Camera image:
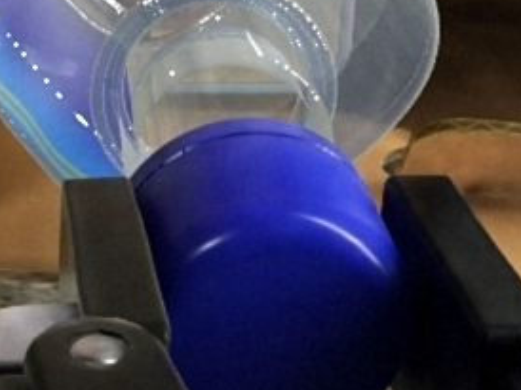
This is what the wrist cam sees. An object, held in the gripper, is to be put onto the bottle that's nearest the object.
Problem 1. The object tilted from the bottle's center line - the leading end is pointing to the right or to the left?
left

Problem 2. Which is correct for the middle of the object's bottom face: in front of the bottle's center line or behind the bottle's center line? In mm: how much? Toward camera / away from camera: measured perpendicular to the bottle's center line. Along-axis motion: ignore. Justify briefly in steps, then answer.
Leading end at x=239, y=237, bottle at x=228, y=152
Gap along the axis ≈ 11.2 mm
Pushed straight on, it lands at x=230, y=199
Its miss has a component of 45.5 px away from the viewer
Scale that way ≈ 7.66 px/mm
Offset = 45.5 / 7.66 = 5.9 mm
Answer: behind, 5.9 mm

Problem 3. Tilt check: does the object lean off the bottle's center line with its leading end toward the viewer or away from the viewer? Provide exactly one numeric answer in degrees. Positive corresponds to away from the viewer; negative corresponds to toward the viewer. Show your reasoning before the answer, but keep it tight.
Leading end at x=239, y=237
20 mm back along its center line: x=271, y=332
If it were straight, that would be at x=260, y=317
The difference has a component of 18.6 px away from the viewer
At about 8.64 px/mm, that's 18.6 / 8.64 = 2.2 mm
Its tail end leans asin(2.2 / 20) = 6° that way, so its leading end points toward the viewer
Answer: -6
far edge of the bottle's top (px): x=252, y=245
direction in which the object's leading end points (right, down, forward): [-0.03, -0.46, 0.89]
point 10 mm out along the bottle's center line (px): x=236, y=184
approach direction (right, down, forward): [0.04, -0.38, 0.92]
